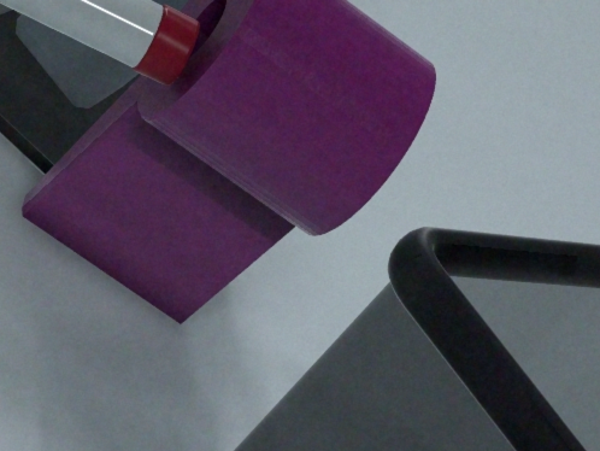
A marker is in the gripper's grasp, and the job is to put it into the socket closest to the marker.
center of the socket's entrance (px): [202, 28]
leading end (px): [183, 54]
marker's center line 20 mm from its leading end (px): [85, 6]
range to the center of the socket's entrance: 63.8 cm
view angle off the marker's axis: 79 degrees
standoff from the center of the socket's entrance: 0.19 cm
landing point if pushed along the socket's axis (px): [192, 60]
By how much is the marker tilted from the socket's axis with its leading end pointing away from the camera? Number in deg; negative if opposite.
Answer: -5
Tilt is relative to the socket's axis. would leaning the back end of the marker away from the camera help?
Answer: no
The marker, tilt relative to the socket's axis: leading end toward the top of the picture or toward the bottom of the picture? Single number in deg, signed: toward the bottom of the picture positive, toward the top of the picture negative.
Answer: -10
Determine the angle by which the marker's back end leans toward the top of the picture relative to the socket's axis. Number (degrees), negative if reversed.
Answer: -10
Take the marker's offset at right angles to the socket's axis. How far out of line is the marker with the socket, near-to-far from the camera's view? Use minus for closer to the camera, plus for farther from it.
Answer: -6.9 mm
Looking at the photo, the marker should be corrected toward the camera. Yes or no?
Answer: No
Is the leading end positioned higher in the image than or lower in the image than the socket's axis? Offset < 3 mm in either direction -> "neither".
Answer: lower
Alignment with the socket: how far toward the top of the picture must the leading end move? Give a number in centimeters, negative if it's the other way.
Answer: +0.58
